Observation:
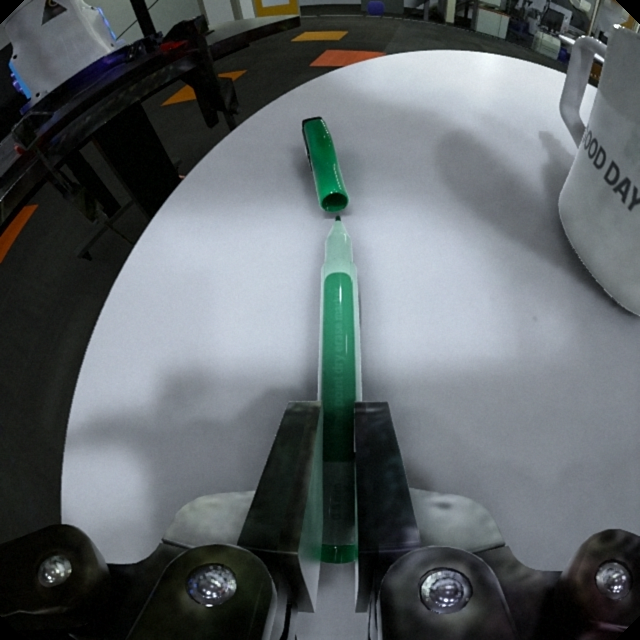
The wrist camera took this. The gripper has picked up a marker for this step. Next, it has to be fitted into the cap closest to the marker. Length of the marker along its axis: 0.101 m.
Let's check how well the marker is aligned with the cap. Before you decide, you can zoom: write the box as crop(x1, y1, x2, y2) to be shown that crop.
crop(280, 180, 380, 280)
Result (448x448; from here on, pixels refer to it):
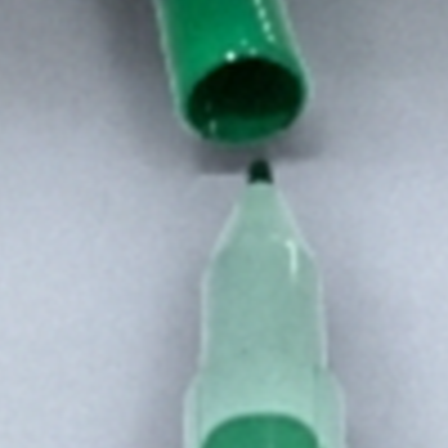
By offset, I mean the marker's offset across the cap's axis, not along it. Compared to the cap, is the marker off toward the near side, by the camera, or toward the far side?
Toward the far side, 3 mm.
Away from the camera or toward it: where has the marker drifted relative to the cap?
Away from it
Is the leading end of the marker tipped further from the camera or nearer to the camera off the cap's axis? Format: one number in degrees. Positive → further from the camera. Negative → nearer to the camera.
8.0
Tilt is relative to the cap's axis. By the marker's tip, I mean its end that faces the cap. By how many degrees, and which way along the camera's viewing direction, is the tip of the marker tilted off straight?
8.0° away from the camera
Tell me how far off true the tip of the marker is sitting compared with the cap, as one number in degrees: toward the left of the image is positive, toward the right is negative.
-9.0°
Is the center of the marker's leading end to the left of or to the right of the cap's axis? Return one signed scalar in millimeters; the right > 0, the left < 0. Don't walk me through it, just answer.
0
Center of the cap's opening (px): [244, 100]
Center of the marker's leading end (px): [259, 153]
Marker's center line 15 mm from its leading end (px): [262, 290]
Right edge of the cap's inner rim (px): [301, 86]
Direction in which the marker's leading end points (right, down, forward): [0.02, -0.87, 0.49]
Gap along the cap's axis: 3 mm
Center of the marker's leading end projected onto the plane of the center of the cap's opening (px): [252, 125]
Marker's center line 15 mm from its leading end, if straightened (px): [300, 302]
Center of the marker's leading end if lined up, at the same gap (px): [252, 128]
